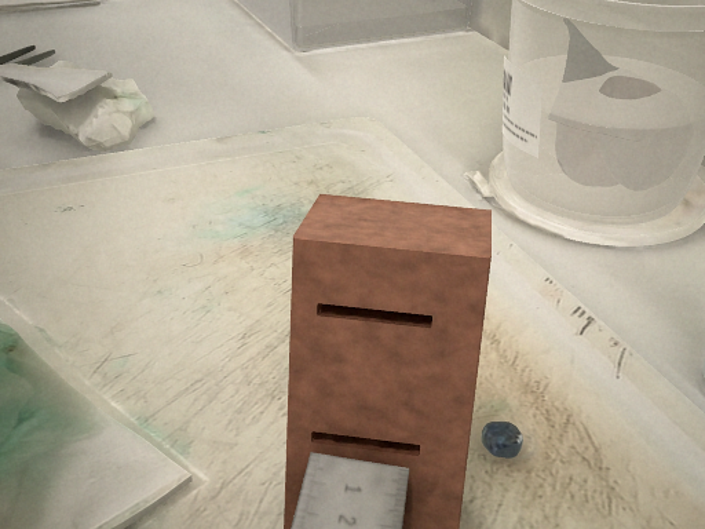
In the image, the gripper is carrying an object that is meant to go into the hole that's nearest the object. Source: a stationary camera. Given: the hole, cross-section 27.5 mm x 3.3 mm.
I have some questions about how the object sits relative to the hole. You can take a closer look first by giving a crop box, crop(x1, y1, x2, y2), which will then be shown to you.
crop(240, 299, 470, 529)
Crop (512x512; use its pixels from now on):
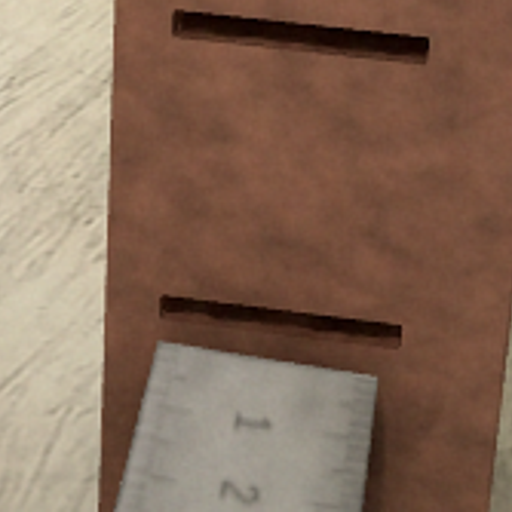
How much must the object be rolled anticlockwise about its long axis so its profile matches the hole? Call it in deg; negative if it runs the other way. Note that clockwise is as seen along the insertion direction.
3
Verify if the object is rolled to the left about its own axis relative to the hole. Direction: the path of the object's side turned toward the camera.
no
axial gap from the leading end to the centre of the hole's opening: 1.7 mm
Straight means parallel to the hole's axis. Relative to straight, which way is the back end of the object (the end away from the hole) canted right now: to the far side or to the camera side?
Far side
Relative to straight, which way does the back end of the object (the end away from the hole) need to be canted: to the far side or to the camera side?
Camera side
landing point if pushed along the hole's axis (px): (269, 353)
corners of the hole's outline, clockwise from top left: (160, 294), (402, 325), (400, 350), (159, 319)
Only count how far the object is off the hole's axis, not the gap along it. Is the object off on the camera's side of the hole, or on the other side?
the other side
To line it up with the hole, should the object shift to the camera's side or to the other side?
the camera's side
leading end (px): (267, 361)
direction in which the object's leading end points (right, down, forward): [0.14, -0.51, 0.85]
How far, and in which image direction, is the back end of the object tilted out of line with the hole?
2° to the right
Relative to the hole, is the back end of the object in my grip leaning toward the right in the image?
Yes
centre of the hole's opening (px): (279, 322)
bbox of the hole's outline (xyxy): [159, 294, 402, 350]
